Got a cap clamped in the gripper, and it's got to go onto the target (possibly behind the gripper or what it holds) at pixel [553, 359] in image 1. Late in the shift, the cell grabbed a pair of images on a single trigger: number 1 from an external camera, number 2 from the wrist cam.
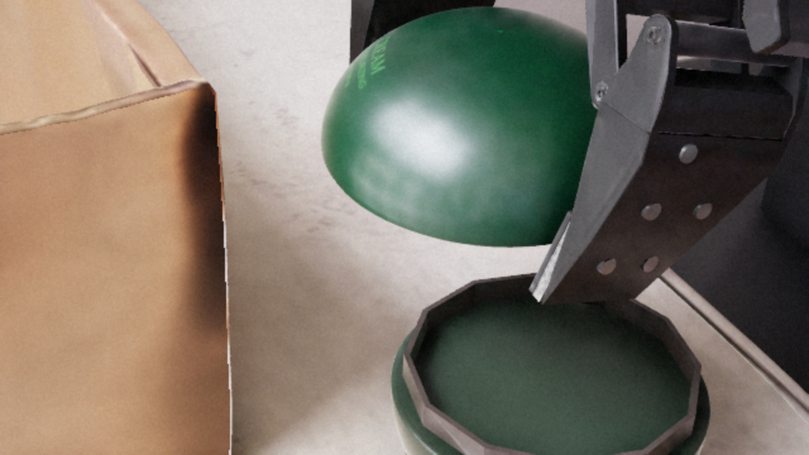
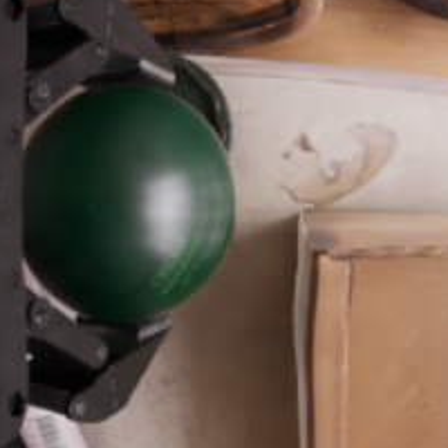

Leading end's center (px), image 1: (489, 146)
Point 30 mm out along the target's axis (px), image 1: (567, 255)
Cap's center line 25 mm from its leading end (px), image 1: (498, 49)
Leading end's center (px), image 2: (121, 203)
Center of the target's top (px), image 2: (141, 137)
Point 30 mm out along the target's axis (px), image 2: (118, 132)
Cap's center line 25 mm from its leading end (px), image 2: (95, 206)
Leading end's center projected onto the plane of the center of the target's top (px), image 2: (157, 194)
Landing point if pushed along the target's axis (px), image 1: (473, 312)
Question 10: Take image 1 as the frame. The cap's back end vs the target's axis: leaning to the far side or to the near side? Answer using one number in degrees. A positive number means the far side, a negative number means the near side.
-3.4
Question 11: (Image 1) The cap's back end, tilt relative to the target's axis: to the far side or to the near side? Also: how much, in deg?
Near side, 3.4 degrees
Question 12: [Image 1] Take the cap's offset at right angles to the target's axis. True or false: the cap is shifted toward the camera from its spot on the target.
False
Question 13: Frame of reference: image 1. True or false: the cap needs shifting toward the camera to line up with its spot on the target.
True
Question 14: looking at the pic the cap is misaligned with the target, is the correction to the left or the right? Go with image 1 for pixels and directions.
to the right
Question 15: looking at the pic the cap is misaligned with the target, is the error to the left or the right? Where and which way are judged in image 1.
to the left
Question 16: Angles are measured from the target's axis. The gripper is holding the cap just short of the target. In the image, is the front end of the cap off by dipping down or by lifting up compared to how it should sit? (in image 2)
down
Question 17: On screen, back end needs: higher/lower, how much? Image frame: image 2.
Lower, 2.7°
